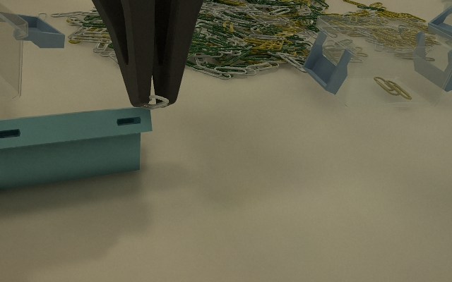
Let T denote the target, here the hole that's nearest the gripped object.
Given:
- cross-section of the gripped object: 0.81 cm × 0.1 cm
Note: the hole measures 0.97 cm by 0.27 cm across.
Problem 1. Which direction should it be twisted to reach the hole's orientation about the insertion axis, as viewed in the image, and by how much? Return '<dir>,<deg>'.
counterclockwise,24.0

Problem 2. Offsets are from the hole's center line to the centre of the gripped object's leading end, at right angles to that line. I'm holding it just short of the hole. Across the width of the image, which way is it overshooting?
To the right.

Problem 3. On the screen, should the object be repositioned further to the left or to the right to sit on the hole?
It should be repositioned further to the left.

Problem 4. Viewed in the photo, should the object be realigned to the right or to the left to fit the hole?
Left

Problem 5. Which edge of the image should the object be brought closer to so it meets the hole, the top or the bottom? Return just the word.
bottom

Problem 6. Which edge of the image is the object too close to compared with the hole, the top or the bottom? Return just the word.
top

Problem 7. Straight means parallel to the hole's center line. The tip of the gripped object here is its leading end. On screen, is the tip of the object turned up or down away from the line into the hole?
down

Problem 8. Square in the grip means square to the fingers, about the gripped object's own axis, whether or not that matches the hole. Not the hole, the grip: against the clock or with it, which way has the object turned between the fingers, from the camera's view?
with

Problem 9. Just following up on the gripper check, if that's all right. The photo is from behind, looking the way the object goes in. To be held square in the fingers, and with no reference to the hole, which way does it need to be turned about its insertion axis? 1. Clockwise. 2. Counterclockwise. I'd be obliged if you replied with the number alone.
2

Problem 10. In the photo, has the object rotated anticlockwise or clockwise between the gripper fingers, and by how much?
It has rotated 17.7° clockwise between the fingers.
